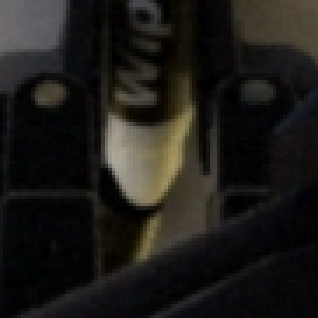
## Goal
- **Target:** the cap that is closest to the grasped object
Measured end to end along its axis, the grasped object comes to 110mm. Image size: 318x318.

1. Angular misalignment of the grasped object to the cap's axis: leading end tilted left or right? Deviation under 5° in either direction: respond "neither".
Right
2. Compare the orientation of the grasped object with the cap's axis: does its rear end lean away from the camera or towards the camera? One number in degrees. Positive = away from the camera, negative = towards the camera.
-10
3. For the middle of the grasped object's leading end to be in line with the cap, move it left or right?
Left
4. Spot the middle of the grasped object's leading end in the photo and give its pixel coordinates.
(144, 189)
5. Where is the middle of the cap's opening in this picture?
(130, 189)
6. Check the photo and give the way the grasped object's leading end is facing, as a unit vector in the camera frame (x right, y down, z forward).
[-0.02, 0.81, 0.59]
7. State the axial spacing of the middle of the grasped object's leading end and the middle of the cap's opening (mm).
3.1 mm
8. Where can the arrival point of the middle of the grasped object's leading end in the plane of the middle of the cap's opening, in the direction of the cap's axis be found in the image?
(139, 200)
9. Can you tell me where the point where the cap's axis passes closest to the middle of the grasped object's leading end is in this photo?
(134, 179)
